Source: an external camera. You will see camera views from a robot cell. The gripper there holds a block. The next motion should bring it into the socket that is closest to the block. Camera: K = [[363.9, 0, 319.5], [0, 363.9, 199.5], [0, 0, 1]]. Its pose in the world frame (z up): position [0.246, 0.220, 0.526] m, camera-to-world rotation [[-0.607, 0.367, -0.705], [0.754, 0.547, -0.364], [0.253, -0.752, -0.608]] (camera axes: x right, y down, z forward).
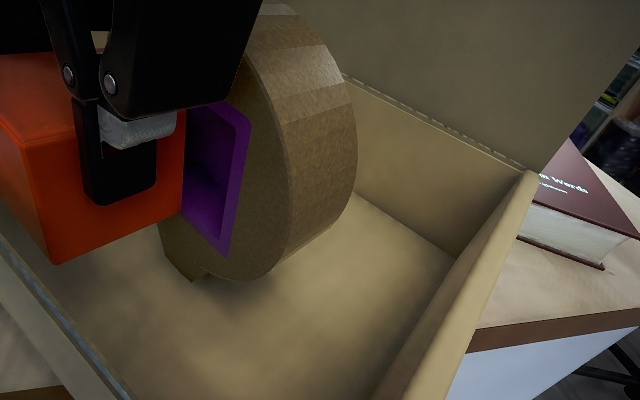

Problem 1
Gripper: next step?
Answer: Shift the block 11.9 mm toward the bottom of the picture and 18.5 mm to the near side. Then slide it straight in.
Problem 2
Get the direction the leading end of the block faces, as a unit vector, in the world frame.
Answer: [-1.00, 0.00, 0.01]
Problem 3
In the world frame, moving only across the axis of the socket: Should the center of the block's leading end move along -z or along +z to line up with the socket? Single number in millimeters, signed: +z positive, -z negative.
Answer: 2.0
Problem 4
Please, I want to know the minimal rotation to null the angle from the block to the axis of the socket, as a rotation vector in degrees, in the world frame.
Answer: [0, -1, 0]
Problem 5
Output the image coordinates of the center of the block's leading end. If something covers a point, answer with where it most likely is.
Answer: [147, 133]
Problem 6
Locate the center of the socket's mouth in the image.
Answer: [182, 154]
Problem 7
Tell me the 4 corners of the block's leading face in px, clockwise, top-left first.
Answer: [109, 45], [188, 108], [182, 213], [118, 151]
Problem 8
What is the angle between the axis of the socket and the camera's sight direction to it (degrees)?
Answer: 61°
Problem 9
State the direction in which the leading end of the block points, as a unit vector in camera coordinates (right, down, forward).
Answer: [0.61, -0.37, 0.70]
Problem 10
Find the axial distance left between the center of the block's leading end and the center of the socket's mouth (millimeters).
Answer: 1.3 mm
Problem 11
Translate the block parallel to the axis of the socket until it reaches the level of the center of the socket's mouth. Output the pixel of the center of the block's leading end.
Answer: [150, 132]
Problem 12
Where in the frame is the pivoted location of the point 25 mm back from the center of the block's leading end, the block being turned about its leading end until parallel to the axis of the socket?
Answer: [85, 149]
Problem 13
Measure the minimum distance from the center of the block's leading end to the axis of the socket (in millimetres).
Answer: 22.0 mm
